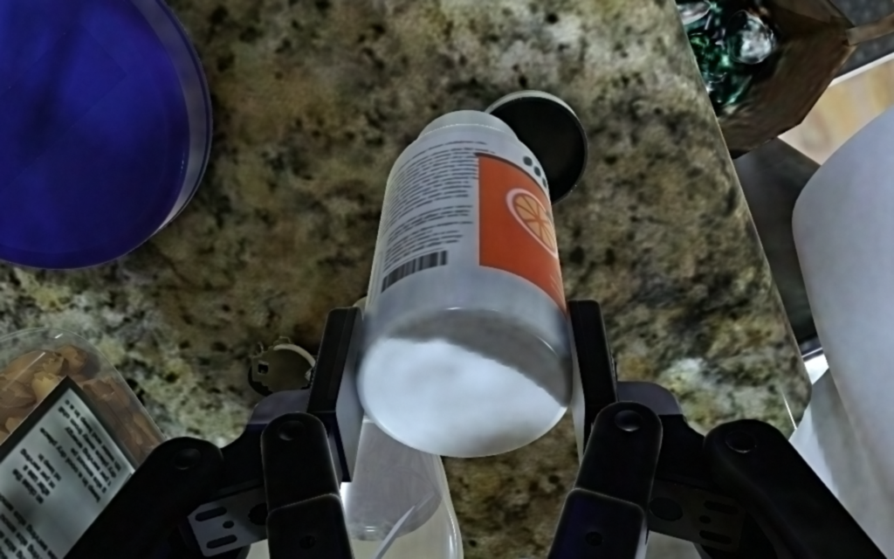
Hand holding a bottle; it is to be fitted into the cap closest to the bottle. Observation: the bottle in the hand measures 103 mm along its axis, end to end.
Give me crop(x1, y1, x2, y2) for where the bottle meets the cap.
crop(180, 40, 610, 470)
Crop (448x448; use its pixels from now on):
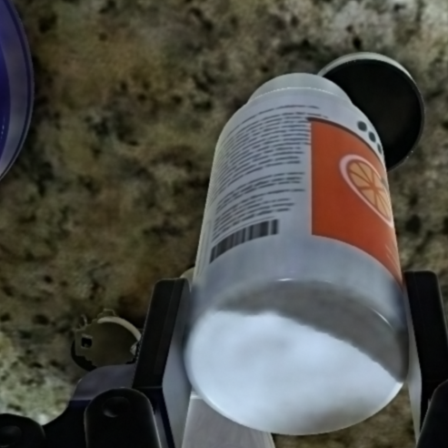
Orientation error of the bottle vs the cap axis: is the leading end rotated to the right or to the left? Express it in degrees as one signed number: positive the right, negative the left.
1
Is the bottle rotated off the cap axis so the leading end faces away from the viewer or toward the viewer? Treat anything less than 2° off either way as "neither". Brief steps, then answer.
If it were straight, the bottle would be seen about 16° from end-on
It's seen about 30° from end-on
Its tail end leans 30 - 16 = 14° away from the viewer, so its leading end points toward the viewer
=> toward
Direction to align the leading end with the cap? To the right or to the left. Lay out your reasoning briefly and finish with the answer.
Leading end at (299, 125), cap at (364, 120)
Gap along the axis ≈ 6.7 mm
Pushed straight in, it lands at (299, 120)
Its miss has a component of 64.1 px to the left
Scale that way ≈ 3.06 px/mm
Offset = 64.1 / 3.06 = 20.9 mm
=> right
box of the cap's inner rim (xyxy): [306, 62, 421, 175]
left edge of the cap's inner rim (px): (307, 126)
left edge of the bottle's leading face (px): (242, 131)
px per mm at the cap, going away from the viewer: 3.0
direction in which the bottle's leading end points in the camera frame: [0.03, -0.63, 0.78]
